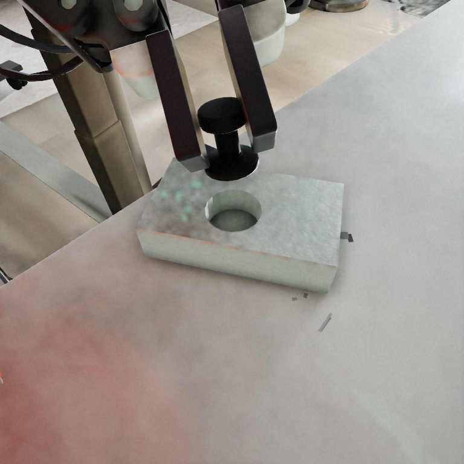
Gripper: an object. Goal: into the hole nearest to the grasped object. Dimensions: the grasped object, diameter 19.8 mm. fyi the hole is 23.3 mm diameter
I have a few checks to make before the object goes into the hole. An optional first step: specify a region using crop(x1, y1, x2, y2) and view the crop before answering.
crop(100, 60, 300, 260)
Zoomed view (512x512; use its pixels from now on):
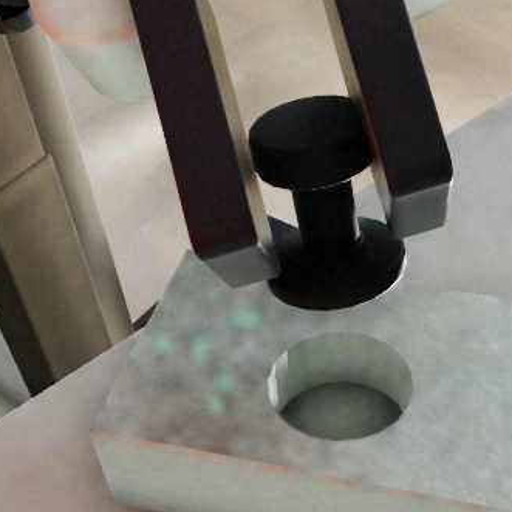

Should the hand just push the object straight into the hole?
No. Tilt the object's tail end 8 degrees right and 8 degrees closer to the camera, pivoting on its bottom. Then guide it straight in.
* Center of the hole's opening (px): (340, 383)
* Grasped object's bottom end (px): (336, 271)
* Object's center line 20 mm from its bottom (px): (312, 136)
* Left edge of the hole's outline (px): (267, 384)
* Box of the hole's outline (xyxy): [268, 331, 413, 441]
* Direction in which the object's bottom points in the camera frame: [0.15, 0.71, 0.69]
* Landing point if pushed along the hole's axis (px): (338, 385)
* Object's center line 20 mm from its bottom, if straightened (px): (334, 146)
